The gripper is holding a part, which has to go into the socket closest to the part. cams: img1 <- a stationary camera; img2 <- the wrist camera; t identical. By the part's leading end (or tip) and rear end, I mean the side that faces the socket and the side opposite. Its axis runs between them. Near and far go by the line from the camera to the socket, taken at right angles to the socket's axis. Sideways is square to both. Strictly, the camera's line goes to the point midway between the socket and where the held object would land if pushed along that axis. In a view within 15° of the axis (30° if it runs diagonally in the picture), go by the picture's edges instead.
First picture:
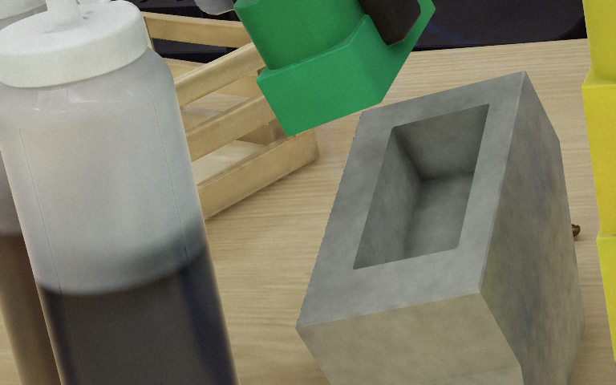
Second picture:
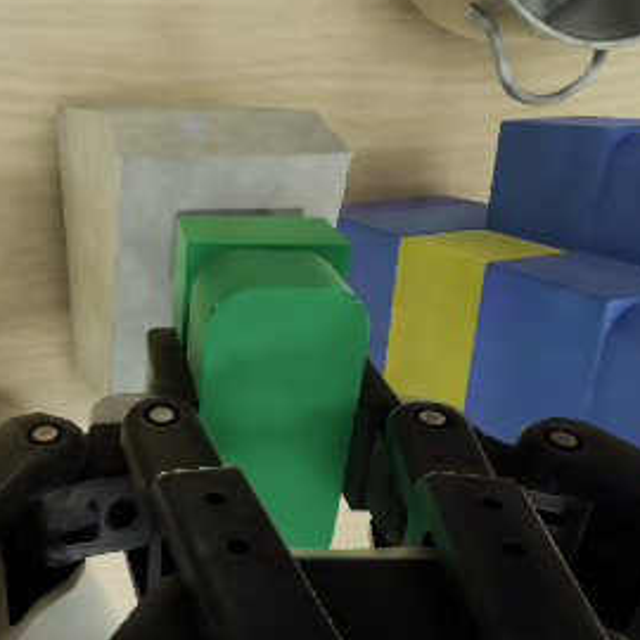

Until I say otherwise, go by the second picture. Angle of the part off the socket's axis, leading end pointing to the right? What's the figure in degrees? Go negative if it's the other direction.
+1

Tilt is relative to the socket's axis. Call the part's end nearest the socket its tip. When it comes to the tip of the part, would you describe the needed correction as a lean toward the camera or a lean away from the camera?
Toward

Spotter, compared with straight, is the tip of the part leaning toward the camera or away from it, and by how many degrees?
Away from the camera, 13°

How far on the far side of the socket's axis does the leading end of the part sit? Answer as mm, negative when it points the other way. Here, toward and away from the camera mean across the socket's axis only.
-15.0
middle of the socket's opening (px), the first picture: (423, 184)
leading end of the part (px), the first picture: (364, 70)
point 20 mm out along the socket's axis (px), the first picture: (395, 133)
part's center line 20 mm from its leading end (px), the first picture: (331, 11)
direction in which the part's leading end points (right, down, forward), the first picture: [0.47, 0.82, 0.32]
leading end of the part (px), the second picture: (239, 353)
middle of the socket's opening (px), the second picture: (223, 317)
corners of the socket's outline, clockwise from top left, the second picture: (173, 210), (304, 207), (264, 405), (155, 410)
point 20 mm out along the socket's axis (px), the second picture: (241, 362)
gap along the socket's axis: 34.5 mm
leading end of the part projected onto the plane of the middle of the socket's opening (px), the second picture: (207, 274)
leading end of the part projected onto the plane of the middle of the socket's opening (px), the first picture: (412, 158)

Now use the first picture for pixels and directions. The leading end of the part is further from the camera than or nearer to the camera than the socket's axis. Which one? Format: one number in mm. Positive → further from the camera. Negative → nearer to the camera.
+15.0

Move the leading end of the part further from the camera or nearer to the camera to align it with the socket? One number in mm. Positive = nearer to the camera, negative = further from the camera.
+15.0
